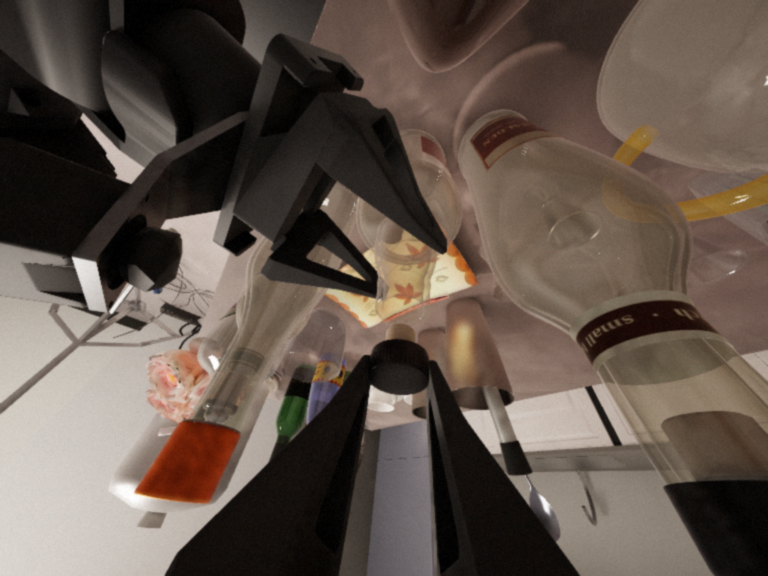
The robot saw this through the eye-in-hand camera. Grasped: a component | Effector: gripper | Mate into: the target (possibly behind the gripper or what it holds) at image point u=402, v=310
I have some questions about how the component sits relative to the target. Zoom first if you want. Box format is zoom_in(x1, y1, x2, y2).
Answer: zoom_in(320, 240, 480, 400)
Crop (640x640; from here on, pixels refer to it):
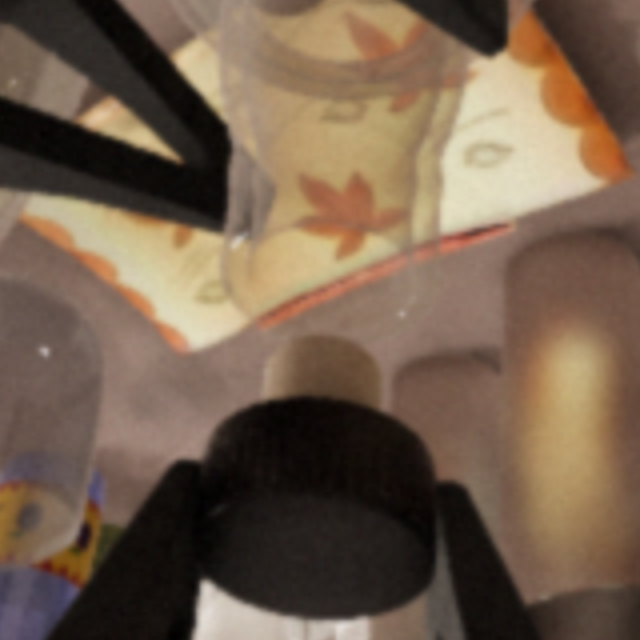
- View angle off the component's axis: 50°
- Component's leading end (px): (323, 370)
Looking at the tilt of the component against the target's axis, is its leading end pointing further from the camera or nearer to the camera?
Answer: Further
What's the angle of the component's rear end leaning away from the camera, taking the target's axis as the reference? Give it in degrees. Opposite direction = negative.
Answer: -6
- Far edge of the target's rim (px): (326, 334)
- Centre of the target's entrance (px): (329, 283)
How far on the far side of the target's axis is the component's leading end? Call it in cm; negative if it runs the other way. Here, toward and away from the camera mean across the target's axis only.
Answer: 0.69
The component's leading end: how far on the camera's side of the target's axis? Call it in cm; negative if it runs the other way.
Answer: -0.69
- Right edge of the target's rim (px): (415, 289)
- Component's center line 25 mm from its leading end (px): (313, 544)
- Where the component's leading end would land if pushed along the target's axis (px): (326, 314)
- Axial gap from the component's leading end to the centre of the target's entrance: 0.92 cm
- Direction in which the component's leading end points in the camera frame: [0.10, -0.63, 0.77]
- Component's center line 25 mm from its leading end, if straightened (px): (312, 555)
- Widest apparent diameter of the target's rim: 171 px
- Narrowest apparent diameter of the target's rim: 107 px
